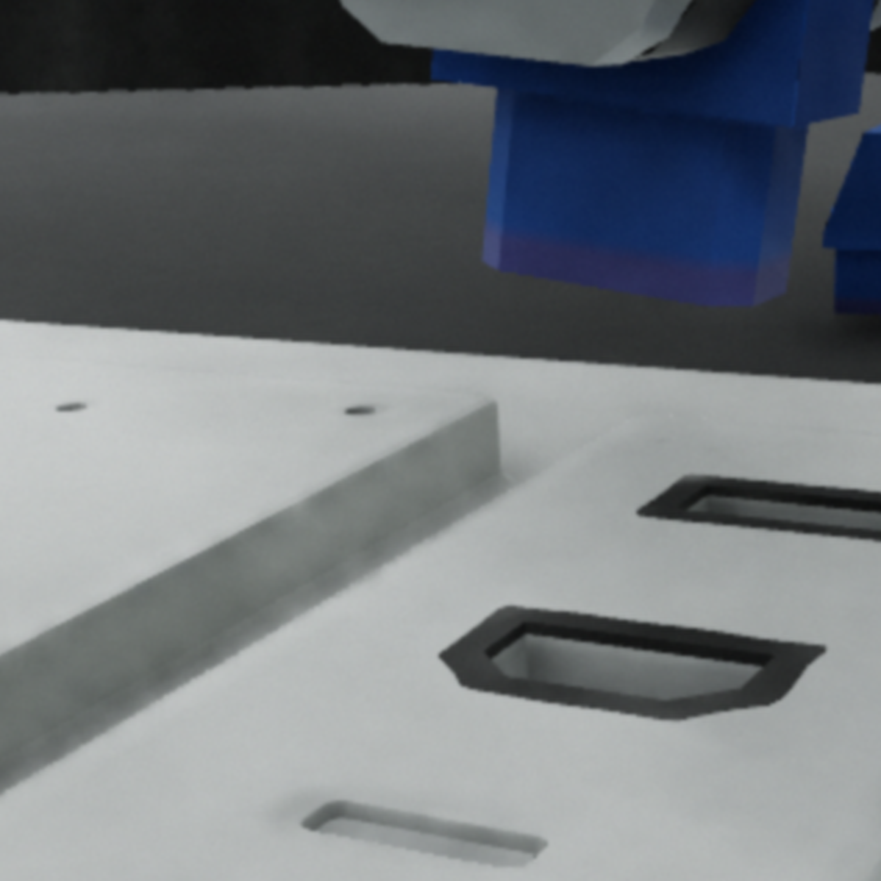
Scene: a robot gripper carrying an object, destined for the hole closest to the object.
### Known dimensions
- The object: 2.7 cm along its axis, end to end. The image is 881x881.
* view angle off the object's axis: 80°
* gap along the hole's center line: 27.2 mm
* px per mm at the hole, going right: 15.2
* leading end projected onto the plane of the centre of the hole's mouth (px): [634, 715]

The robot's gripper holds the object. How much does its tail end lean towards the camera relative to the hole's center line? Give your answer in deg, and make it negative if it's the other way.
-1
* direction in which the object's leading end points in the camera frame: [-0.08, 0.94, 0.32]

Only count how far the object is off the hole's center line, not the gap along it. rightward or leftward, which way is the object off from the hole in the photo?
rightward

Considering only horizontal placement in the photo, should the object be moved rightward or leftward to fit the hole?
It should be moved leftward.
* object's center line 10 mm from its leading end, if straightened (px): [622, 103]
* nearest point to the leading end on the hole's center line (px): [607, 251]
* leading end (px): [626, 279]

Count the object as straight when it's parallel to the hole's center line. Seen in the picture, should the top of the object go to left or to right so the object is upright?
left

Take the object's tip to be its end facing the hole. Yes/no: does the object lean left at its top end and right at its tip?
no

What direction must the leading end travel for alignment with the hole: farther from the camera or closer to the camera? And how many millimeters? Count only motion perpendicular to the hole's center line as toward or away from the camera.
farther, 9.3 mm
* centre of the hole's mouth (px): [616, 662]
